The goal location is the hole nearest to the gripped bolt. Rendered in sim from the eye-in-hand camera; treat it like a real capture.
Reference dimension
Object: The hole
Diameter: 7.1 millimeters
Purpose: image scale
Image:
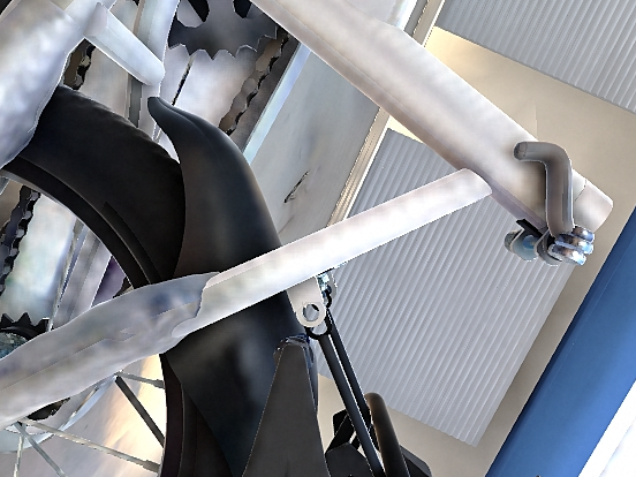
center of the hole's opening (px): (310, 312)
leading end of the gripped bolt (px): (301, 341)
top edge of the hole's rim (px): (310, 304)
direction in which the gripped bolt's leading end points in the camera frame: [0.04, -0.05, 1.00]
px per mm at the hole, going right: 2.4
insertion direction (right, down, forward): [0.04, -0.07, 1.00]
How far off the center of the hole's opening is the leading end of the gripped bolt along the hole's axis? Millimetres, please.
Unclear from nearly end-on: probably 23 to 40 mm. A side view would settle it.
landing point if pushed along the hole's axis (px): (310, 322)
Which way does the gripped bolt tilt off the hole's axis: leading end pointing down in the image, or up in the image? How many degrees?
Hard to tell from this view: probably between 15° up and 16° down. A closer look or another angle would help.
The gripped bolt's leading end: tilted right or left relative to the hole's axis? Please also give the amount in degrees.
Unclear from this view: probably between 15° left and 16° right. I'd look again from closer, or from another side.
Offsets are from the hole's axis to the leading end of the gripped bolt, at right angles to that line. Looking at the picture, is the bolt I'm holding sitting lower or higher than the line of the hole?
lower
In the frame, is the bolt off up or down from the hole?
down
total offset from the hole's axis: 4.2 mm
